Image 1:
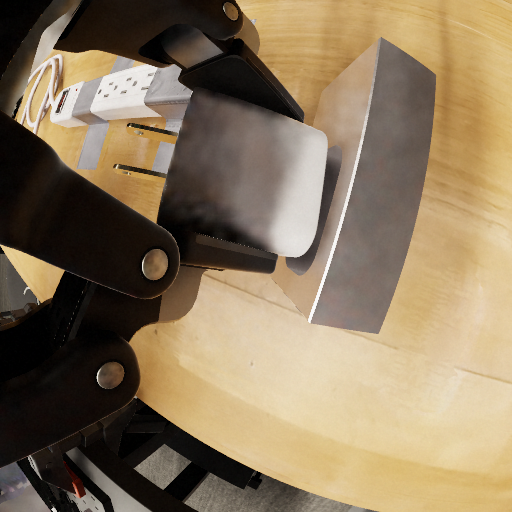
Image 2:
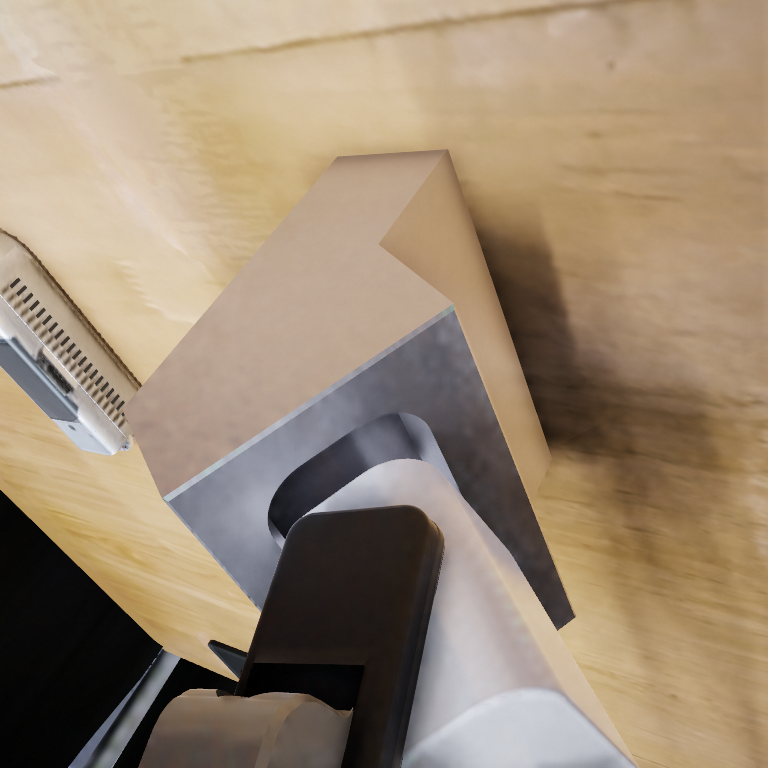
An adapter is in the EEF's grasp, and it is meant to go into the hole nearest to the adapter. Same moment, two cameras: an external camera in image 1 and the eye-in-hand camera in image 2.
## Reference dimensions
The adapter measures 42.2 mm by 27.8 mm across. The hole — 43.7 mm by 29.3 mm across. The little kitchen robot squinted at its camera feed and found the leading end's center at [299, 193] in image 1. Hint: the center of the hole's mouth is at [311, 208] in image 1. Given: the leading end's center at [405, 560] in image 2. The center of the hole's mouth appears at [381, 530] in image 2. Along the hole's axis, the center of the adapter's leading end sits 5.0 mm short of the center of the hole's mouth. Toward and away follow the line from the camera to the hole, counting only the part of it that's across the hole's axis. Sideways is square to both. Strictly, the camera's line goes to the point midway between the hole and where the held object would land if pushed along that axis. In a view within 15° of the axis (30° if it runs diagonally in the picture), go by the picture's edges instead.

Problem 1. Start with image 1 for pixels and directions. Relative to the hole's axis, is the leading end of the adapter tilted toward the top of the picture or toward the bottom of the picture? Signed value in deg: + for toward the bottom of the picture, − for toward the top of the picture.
-1

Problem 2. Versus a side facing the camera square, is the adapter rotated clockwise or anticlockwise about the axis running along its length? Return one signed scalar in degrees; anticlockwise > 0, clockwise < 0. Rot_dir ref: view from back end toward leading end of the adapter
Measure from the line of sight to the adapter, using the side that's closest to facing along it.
19

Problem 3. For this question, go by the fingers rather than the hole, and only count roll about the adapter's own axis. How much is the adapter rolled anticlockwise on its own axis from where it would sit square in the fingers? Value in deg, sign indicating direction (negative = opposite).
1

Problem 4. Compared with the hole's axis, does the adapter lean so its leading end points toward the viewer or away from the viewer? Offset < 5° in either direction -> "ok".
Away

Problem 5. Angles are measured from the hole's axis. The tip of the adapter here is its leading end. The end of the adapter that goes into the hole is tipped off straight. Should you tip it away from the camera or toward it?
toward

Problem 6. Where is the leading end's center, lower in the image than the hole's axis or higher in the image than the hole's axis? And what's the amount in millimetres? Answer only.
3 mm higher

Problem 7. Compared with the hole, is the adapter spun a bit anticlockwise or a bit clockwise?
anticlockwise

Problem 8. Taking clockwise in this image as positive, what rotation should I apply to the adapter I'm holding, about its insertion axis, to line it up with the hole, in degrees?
+10°

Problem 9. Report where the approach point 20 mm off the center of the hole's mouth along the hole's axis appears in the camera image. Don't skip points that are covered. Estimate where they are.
[254, 190]

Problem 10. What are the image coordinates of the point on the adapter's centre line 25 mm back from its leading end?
[227, 172]

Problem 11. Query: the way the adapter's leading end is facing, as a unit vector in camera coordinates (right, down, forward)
[0.92, 0.18, 0.36]

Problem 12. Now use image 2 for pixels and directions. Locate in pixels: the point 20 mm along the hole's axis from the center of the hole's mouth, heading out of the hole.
[444, 613]

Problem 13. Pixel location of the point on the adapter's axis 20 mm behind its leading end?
[450, 658]

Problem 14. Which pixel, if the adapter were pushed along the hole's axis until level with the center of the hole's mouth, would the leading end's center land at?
[391, 541]

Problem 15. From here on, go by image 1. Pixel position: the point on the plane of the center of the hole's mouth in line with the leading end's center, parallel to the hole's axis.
[313, 198]
